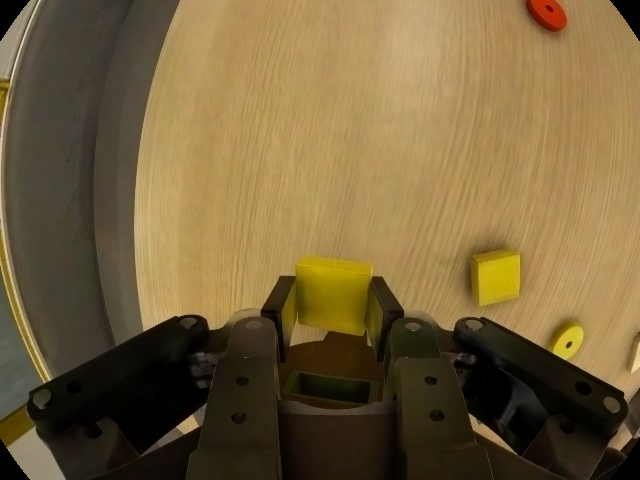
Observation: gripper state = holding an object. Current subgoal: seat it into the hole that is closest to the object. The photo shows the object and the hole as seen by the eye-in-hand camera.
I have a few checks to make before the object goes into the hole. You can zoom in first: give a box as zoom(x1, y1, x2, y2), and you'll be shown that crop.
zoom(220, 230, 470, 480)
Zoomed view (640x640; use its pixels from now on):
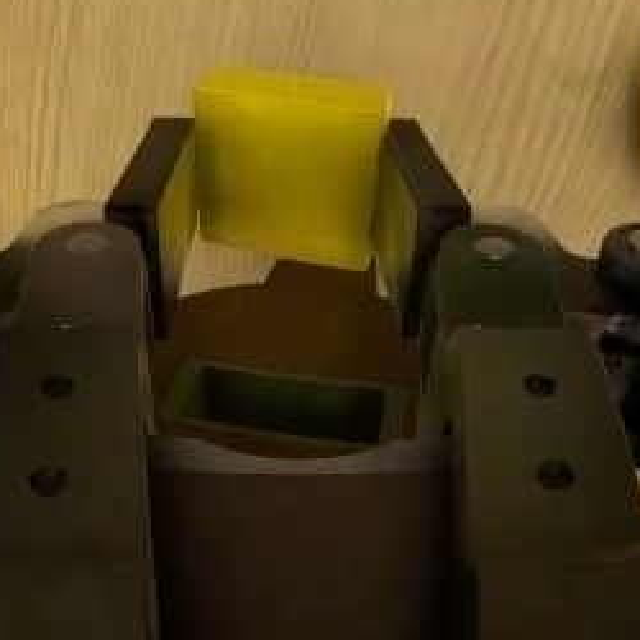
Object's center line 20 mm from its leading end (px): (291, 150)
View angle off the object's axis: 52°
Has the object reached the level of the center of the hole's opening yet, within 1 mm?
No
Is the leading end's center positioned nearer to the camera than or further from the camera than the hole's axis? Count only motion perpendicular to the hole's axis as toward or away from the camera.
Further
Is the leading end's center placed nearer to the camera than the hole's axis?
No
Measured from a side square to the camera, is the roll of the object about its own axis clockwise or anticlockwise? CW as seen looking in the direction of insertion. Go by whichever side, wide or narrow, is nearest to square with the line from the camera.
Clockwise
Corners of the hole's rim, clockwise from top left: (203, 365), (386, 389), (379, 445), (178, 414)
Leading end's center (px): (288, 242)
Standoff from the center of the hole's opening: 23.0 mm
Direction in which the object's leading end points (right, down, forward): [0.00, 0.94, 0.33]
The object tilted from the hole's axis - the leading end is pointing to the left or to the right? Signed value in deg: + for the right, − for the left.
-1
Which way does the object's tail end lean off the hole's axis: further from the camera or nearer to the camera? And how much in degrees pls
7° nearer
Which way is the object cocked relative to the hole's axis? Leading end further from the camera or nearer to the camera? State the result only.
Further
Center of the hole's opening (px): (285, 405)
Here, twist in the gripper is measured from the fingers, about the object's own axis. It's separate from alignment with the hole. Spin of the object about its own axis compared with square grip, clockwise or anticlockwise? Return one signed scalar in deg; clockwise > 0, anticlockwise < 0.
16
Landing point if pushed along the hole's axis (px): (286, 336)
